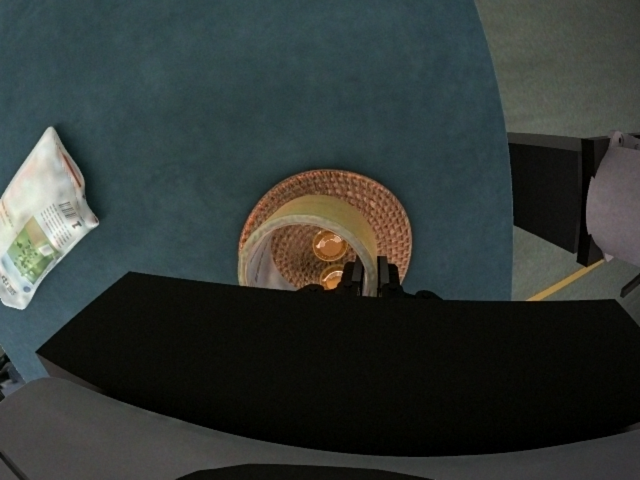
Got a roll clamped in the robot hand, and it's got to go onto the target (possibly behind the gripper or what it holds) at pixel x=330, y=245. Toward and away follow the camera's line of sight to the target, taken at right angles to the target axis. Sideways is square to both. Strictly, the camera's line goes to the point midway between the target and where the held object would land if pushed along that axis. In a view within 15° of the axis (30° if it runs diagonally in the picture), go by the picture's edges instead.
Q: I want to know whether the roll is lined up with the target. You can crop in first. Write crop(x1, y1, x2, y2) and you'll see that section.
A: crop(240, 170, 430, 360)
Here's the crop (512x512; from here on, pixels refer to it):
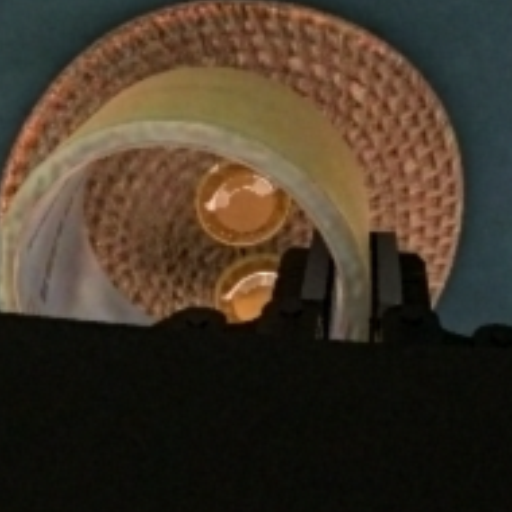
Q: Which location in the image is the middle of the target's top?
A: (245, 204)
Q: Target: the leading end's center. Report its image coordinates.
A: (212, 219)
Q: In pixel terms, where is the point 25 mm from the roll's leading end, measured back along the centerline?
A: (196, 256)
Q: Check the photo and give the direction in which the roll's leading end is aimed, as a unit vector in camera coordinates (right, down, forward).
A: [0.16, -0.35, 0.92]
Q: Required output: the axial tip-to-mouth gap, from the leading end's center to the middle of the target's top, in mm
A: 20.9
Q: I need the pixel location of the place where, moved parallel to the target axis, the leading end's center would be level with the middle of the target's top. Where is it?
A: (204, 196)
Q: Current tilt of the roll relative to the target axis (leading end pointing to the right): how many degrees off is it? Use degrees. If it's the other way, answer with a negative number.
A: 16
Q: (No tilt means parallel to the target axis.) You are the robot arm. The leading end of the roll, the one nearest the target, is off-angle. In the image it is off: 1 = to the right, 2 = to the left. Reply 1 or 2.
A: 1
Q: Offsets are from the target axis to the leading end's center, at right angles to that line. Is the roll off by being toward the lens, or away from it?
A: Toward the lens, 7.5 mm.
